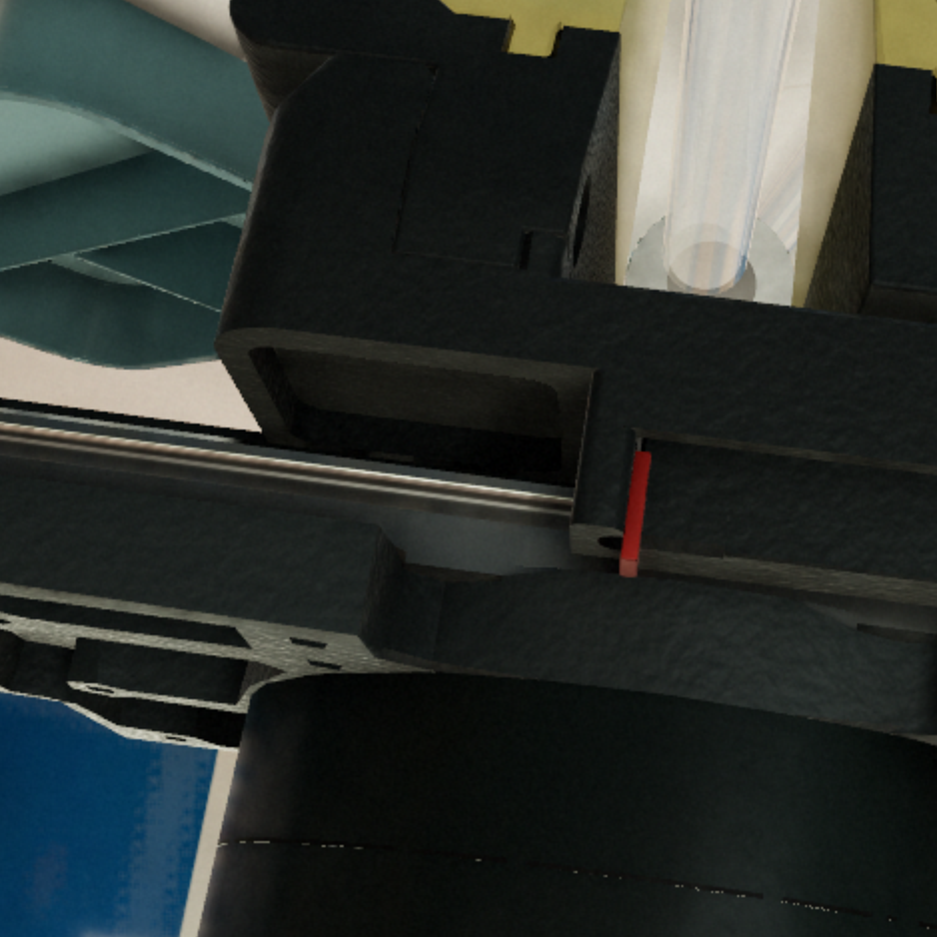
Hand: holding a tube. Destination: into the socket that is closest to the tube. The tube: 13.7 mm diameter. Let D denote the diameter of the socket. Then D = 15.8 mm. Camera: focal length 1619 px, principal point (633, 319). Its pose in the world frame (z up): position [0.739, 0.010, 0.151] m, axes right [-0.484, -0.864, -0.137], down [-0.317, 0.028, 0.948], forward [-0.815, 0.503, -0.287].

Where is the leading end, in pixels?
(704, 256)

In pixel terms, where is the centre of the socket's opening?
(711, 283)

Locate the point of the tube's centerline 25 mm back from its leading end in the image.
(715, 186)

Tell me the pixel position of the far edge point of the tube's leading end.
(712, 218)

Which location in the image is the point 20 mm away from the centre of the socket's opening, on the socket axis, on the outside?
(719, 245)

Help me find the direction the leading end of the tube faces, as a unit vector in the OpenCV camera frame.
[-0.02, 0.37, 0.93]

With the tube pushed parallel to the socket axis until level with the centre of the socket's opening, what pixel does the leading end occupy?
(695, 303)

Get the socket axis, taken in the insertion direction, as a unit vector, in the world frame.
[-0.86, 0.51, 0.00]

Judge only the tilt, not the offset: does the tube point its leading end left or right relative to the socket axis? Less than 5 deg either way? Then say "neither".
neither

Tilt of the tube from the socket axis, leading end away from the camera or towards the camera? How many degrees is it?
5 deg towards

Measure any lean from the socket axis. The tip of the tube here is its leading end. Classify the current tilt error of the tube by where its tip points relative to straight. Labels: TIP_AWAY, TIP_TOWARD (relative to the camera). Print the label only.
TIP_TOWARD

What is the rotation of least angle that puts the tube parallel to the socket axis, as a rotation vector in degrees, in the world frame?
[-3, -4, -1]

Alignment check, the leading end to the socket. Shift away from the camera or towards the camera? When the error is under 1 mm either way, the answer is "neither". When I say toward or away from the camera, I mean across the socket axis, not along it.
away

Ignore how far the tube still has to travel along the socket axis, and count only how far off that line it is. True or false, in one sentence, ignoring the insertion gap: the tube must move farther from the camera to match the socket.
True, it must move farther from the camera.
